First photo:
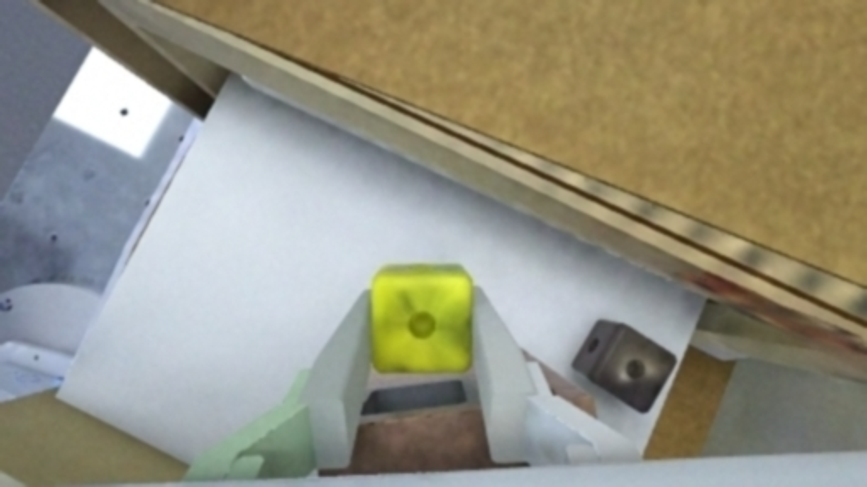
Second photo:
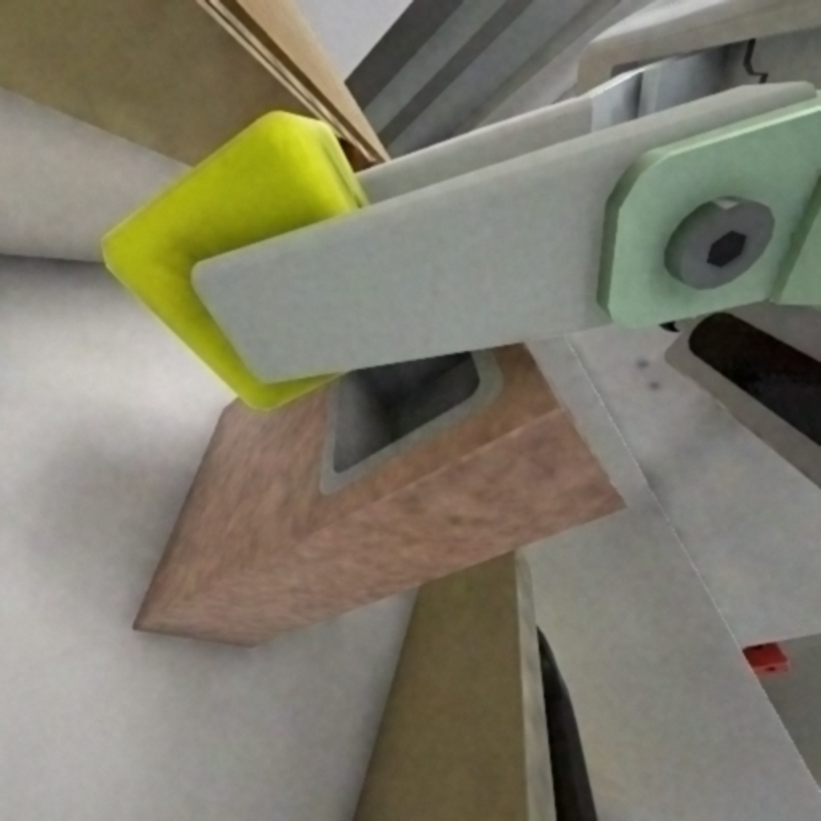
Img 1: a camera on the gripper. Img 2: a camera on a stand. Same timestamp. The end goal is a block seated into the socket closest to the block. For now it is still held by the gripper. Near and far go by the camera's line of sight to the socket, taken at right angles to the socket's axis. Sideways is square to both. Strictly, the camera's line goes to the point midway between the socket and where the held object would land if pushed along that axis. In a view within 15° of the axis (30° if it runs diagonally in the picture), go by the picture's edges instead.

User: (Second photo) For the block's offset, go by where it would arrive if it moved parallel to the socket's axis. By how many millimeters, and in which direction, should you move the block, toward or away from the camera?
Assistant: 5.4 mm toward the camera

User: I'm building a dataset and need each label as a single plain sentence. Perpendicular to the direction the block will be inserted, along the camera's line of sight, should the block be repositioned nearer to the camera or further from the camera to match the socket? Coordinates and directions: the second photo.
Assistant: It should be repositioned nearer to the camera.

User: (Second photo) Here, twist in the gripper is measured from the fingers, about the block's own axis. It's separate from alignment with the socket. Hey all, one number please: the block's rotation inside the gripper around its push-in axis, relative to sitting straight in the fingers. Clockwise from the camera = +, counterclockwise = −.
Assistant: -1.7°

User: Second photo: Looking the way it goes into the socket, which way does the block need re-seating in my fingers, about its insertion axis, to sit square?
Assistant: Clockwise

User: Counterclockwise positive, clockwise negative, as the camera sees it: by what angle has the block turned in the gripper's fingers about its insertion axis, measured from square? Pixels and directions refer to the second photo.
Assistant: 1.7°

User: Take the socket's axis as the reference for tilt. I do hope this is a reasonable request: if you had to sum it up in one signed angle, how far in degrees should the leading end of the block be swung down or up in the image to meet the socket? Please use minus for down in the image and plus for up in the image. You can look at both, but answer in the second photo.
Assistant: +12.9°

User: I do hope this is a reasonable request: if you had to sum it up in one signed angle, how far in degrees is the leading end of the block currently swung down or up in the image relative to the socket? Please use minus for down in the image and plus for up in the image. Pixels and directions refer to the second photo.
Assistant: -12.9°

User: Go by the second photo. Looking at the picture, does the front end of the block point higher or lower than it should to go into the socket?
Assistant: lower
